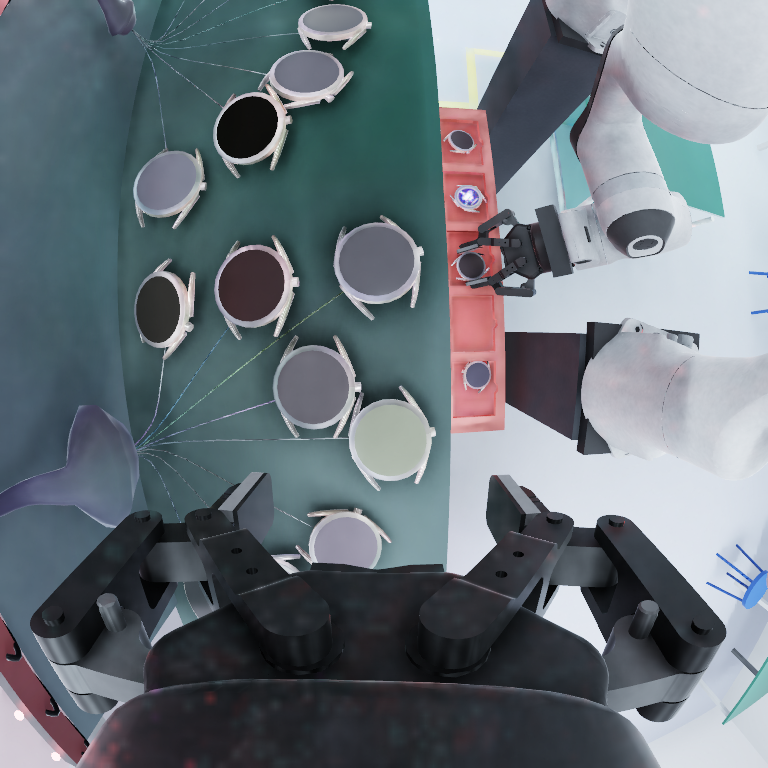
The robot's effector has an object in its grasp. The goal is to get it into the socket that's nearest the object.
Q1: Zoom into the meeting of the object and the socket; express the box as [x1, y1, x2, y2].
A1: [380, 190, 530, 340]
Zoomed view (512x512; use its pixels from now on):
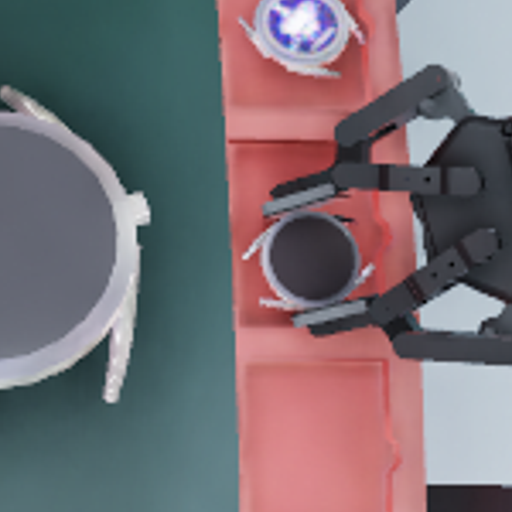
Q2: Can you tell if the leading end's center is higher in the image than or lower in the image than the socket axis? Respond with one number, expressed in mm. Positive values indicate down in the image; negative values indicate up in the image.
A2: 15
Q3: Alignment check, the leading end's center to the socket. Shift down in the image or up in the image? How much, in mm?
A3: Up, 15 mm
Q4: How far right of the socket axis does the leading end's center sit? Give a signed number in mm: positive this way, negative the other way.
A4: -1
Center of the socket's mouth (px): [308, 231]
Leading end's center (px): [308, 262]
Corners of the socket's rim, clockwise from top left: [217, 137], [383, 141], [395, 327], [227, 327]
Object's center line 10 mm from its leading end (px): [312, 258]
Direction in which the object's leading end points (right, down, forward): [0.03, -0.10, 0.99]
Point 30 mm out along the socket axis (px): [324, 219]
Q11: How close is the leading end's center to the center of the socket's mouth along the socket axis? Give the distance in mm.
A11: Hard to tell at this size: roughly 0 to 23 mm. A closer look would settle it.
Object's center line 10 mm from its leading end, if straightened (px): [313, 259]
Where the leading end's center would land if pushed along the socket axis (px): [306, 263]
